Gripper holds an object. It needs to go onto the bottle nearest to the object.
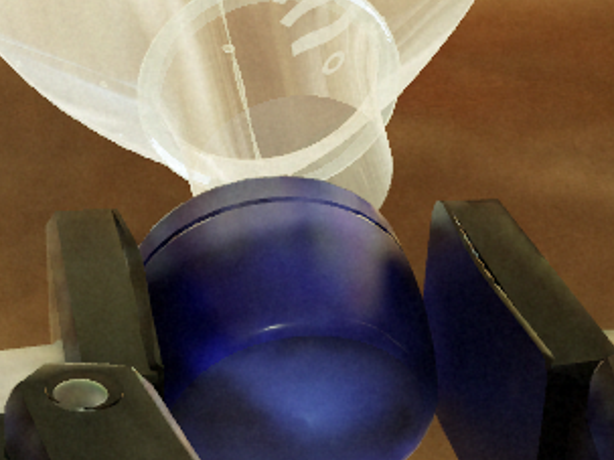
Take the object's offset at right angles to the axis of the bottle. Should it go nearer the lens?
Yes

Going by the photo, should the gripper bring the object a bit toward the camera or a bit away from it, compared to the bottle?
A bit toward the camera, 2 mm.

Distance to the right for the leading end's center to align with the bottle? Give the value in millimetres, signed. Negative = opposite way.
6

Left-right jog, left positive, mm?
-6 mm

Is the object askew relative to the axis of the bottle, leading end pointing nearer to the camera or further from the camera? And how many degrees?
4° nearer

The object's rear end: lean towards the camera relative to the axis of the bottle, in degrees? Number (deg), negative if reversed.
-4
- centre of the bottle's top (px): (292, 179)
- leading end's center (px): (261, 276)
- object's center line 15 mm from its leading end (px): (283, 376)
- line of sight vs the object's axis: 44°
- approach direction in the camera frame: [-0.01, -0.62, 0.78]
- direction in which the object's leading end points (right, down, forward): [-0.02, -0.67, 0.74]
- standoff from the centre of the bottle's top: 13 mm
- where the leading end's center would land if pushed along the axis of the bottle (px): (244, 203)
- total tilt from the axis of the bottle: 4°
